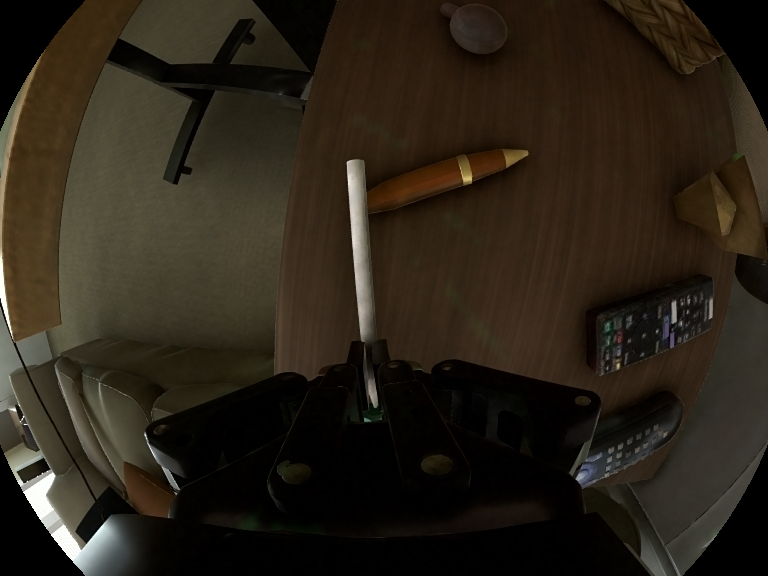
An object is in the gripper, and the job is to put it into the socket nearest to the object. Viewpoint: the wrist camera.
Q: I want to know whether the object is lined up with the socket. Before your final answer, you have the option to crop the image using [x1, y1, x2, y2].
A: [330, 340, 430, 440]
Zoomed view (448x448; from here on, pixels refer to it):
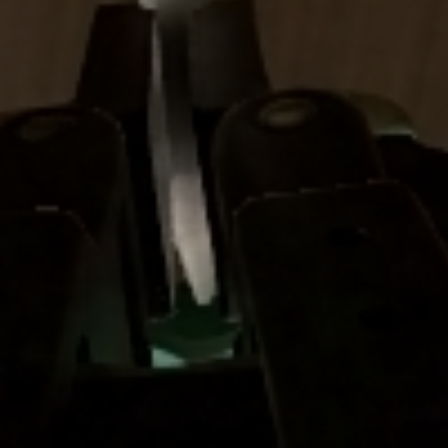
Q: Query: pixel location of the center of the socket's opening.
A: (202,316)
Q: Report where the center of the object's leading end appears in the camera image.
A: (204,299)
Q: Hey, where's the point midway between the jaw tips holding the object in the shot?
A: (184,80)
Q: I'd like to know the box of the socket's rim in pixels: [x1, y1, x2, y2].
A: [158, 293, 245, 339]
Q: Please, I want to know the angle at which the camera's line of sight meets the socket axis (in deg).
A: 56.5
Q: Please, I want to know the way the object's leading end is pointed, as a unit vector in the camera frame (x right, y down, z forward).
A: [0.07, 0.99, 0.13]
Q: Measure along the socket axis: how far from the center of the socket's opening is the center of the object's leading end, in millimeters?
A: 1.2 mm
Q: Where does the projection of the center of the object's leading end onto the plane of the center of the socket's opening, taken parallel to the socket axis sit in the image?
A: (204,307)
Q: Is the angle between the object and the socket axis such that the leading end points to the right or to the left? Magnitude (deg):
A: 0.4 degrees right
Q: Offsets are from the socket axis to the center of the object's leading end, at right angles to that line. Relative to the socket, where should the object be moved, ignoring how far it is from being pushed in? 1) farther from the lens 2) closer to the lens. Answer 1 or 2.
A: 2
